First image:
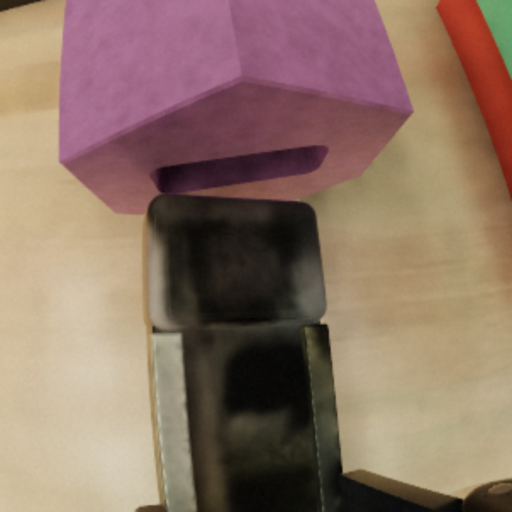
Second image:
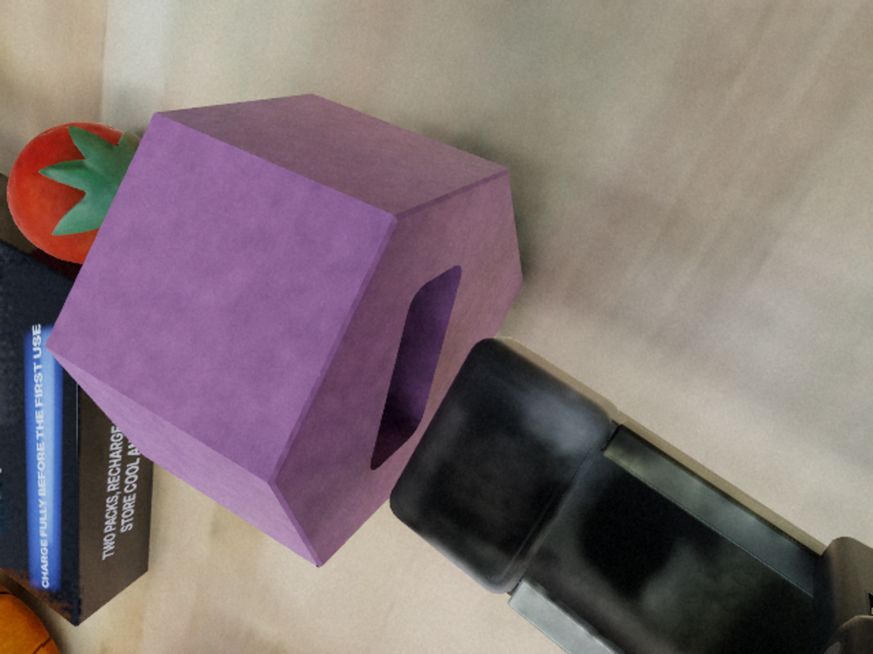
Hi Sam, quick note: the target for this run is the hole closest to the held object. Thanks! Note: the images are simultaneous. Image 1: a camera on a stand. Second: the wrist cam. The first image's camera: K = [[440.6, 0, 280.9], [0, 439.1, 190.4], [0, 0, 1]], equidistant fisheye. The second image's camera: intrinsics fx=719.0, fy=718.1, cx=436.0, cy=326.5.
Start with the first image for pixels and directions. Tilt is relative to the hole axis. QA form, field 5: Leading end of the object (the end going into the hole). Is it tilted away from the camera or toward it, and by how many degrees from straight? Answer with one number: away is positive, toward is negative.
5.8°

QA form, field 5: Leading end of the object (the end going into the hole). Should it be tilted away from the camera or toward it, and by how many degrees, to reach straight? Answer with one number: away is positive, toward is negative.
-5.8°

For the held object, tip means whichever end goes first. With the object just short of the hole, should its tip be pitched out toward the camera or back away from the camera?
Out toward the camera

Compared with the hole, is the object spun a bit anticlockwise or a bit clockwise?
clockwise

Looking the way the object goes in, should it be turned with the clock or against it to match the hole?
Against it

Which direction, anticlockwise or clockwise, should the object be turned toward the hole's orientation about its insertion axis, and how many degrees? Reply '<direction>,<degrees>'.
anticlockwise,19.5

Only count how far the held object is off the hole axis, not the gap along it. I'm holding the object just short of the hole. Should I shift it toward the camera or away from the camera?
I should shift it away from the camera.

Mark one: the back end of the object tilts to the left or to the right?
left

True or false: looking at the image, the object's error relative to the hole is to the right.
False
